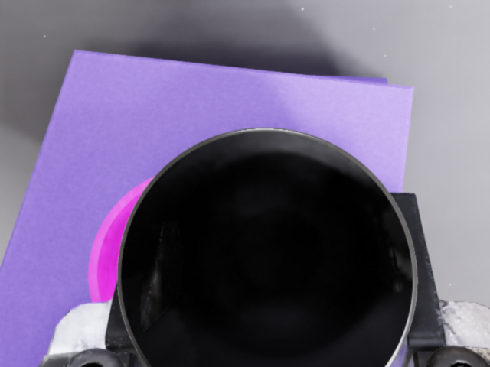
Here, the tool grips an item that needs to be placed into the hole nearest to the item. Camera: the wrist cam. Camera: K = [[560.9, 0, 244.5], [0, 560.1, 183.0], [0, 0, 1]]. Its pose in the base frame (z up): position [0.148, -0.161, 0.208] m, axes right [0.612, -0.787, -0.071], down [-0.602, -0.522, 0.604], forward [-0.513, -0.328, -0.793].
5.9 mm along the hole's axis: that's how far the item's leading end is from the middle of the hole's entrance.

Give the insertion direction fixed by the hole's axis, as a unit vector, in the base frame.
[-0.61, -0.58, -0.54]
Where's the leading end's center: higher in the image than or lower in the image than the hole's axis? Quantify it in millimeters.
higher, 1.8 mm
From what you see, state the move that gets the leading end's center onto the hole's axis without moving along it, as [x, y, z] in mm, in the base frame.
[-18.7, 18.2, 1.7]
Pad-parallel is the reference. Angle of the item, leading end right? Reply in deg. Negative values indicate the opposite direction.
1
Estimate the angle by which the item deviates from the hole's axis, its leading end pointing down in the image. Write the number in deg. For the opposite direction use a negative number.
-19
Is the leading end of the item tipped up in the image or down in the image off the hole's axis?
up
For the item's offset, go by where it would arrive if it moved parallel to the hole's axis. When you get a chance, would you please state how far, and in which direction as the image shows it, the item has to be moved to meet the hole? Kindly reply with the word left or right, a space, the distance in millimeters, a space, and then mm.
left 26.1 mm
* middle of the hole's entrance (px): (187, 263)
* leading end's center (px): (279, 249)
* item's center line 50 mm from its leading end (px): (264, 274)
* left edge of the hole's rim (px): (97, 265)
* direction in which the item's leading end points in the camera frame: [0.12, 0.02, 0.99]
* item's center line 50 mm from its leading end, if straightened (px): (262, 185)
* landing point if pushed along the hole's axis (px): (280, 254)
